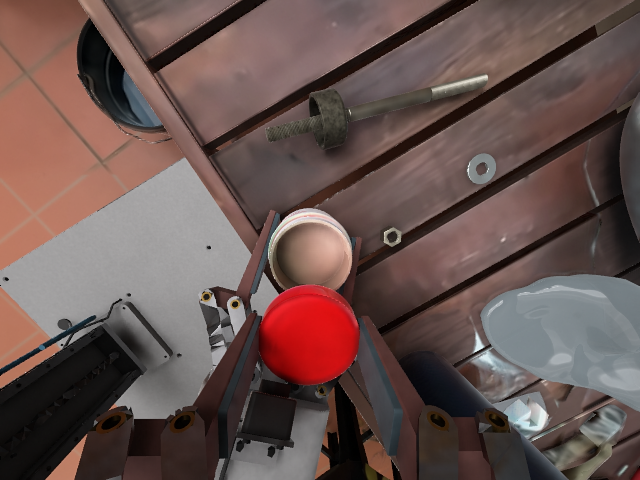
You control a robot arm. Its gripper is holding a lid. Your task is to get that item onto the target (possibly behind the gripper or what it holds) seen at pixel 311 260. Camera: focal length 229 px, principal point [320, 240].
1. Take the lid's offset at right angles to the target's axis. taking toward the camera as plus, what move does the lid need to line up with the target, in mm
+38.0 mm

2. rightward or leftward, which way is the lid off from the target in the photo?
leftward

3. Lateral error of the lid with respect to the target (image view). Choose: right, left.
Left

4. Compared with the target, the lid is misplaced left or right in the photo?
Left
